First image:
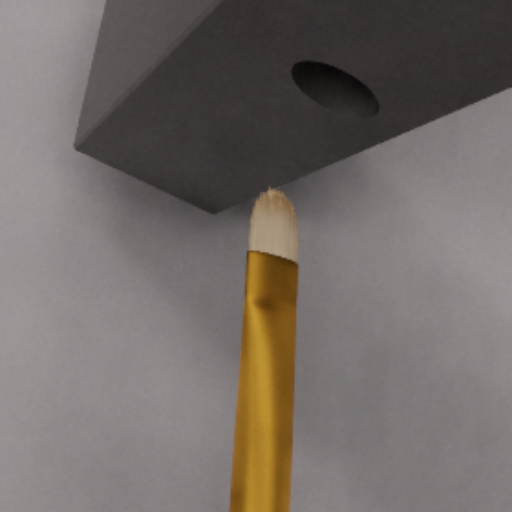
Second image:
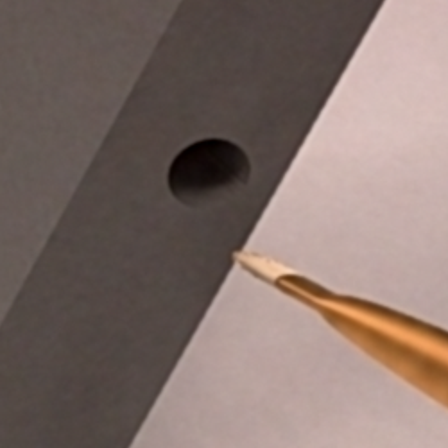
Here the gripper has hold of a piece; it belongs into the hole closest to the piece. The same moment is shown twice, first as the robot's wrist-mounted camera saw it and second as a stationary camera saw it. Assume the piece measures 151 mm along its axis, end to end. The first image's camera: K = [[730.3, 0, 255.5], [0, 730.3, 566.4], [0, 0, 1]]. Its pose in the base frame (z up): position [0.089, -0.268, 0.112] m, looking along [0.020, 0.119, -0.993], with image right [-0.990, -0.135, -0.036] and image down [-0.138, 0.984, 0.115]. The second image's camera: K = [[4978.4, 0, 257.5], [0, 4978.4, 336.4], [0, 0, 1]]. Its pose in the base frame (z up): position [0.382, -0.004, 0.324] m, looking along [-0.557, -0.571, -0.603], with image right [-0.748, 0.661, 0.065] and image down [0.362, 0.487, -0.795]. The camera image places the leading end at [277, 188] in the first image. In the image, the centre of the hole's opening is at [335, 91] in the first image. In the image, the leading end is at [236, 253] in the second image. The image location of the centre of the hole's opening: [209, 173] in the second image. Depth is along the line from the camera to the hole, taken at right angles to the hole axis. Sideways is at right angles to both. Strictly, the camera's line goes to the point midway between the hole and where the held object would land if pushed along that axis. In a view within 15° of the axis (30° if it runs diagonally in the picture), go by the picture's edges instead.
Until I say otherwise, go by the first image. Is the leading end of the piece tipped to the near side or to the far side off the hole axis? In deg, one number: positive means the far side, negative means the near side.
5.0
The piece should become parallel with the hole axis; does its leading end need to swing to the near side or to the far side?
near side
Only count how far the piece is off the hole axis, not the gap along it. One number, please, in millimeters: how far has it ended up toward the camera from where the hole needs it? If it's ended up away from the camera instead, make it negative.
-2.2 mm
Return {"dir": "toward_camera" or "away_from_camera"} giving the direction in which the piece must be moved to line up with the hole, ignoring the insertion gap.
{"dir": "toward_camera"}
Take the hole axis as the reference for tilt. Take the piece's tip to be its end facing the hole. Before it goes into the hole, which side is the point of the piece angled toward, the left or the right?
It's angled toward the left.
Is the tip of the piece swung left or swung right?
It's swung left.
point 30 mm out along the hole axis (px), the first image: [266, 351]
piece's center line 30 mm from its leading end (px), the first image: [263, 441]
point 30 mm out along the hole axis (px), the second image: [373, 325]
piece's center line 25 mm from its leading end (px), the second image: [416, 351]
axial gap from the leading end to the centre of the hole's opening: 11.2 mm
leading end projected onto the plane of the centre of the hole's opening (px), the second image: [177, 198]
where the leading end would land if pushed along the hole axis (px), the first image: [303, 90]
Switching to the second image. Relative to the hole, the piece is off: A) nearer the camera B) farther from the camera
A
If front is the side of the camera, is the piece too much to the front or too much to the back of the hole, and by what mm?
Too much to the front, 1.0 mm.
